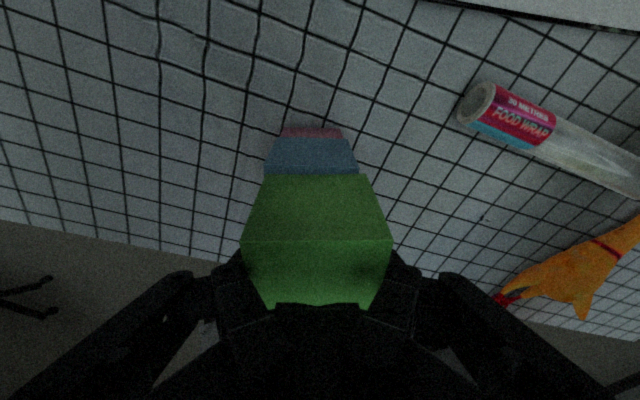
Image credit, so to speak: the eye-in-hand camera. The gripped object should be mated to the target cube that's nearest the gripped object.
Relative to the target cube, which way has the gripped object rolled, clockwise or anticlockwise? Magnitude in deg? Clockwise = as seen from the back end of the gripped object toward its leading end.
Anticlockwise, 2.1°
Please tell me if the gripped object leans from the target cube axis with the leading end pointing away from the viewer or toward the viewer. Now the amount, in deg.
Toward, 1.0°
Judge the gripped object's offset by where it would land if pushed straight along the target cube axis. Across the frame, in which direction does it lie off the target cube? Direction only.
right
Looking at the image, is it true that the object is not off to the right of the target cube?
No
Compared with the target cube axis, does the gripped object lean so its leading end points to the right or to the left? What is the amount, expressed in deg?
Left, 0.4°
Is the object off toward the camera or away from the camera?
away from the camera
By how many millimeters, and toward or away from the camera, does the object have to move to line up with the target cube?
3.2 mm toward the camera.
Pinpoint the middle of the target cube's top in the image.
[310, 207]
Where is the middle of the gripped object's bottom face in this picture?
[316, 212]
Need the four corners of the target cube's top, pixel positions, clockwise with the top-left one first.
[261, 164], [360, 167], [349, 242], [268, 241]
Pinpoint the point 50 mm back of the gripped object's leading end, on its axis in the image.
[316, 259]
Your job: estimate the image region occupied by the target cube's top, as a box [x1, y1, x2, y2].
[261, 164, 360, 242]
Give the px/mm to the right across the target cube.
1.3
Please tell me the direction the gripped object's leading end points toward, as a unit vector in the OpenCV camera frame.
[-0.02, -0.54, 0.84]
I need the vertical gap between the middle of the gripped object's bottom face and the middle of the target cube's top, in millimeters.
2.1 mm
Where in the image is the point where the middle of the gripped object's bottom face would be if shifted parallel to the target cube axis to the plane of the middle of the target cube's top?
[316, 211]
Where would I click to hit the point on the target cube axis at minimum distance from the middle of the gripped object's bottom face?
[310, 209]
